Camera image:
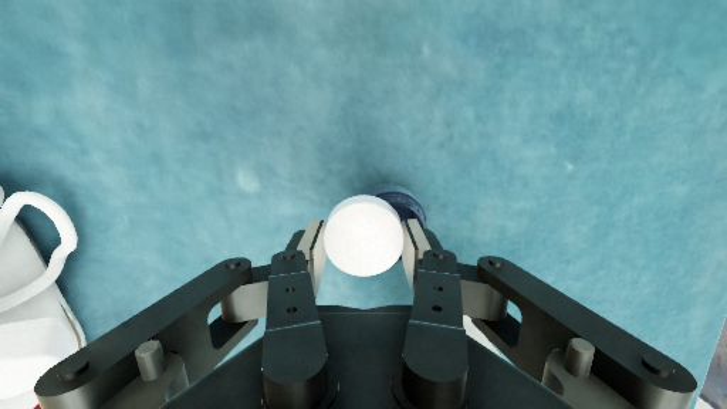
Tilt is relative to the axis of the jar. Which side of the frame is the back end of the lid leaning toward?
Left
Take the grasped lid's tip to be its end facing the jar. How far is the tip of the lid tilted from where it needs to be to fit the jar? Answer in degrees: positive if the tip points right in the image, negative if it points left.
+4°
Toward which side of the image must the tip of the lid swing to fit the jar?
Left
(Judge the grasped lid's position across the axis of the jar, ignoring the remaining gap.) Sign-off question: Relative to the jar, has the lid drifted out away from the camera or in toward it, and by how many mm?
In toward the camera, 7.7 mm
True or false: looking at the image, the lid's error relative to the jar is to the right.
False
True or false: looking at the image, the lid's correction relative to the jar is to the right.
True
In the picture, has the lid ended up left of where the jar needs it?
Yes
